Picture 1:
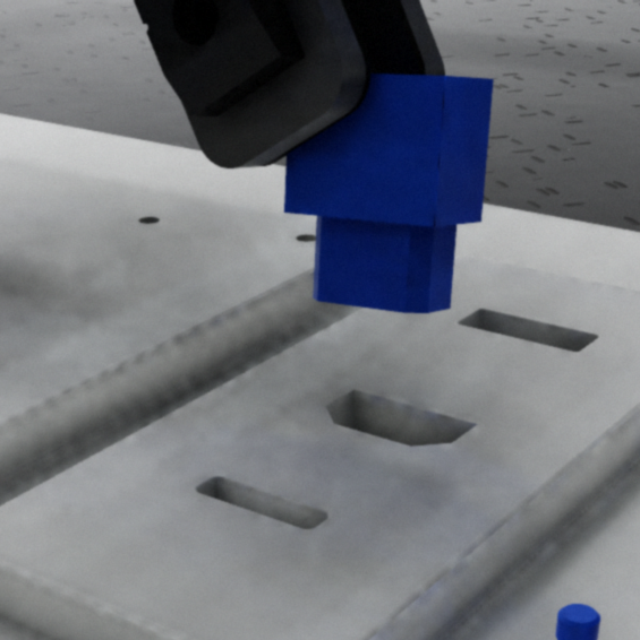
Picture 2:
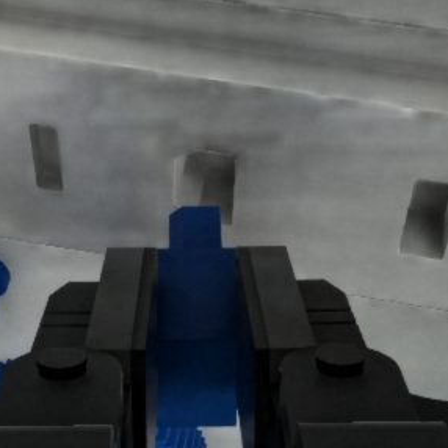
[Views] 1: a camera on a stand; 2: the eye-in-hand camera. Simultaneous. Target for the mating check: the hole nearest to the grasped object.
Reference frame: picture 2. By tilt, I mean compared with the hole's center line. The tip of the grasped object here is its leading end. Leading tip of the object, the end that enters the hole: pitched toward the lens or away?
Away
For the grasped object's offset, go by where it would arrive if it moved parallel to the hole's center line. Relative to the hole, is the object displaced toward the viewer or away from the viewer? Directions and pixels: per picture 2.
Toward the viewer
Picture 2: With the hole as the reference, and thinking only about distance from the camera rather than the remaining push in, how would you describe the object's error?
Closer to the camera than the target
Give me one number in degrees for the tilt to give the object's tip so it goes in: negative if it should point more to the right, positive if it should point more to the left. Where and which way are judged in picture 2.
-11°
